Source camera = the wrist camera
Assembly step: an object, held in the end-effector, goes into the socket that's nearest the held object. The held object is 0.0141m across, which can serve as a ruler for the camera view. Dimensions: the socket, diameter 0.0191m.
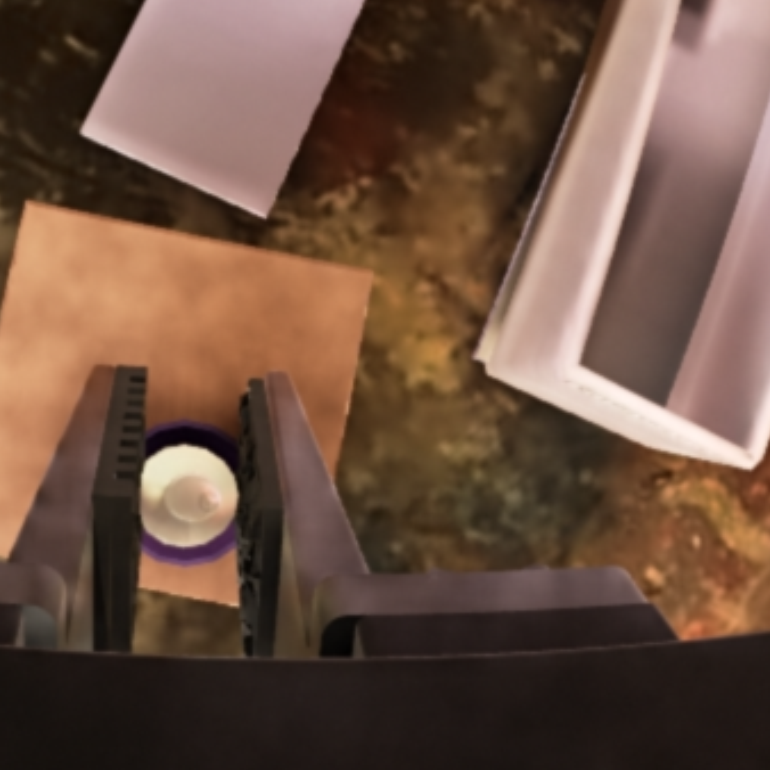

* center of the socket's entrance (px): [185, 493]
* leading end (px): [184, 496]
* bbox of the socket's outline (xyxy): [118, 427, 252, 559]
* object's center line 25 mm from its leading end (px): [189, 497]
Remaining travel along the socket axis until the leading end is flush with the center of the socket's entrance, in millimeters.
Can't tell exactly when looking along the axis: roughly 0 to 12 mm. A look from the side would settle it.
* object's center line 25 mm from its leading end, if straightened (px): [182, 516]
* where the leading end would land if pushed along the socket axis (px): [184, 493]
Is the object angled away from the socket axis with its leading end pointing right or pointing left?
left
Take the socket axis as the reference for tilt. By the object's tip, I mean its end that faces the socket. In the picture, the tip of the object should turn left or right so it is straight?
right
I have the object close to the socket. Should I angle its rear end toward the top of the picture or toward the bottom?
Bottom
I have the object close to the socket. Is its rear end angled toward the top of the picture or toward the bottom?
Top
